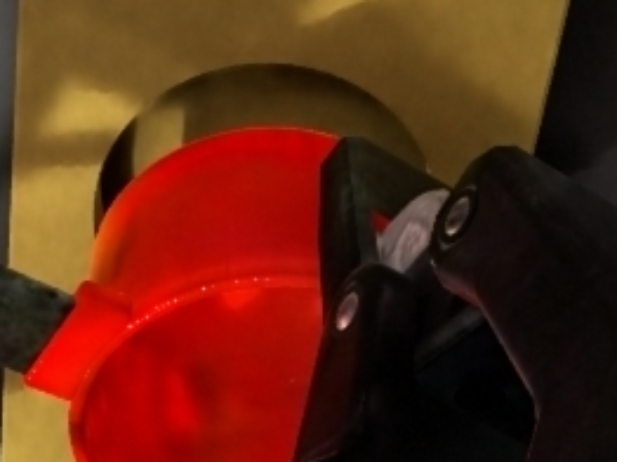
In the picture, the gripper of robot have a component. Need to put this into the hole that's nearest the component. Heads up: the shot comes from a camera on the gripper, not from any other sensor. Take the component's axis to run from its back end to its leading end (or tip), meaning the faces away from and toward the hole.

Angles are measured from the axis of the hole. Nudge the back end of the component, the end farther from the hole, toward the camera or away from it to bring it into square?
Toward the camera
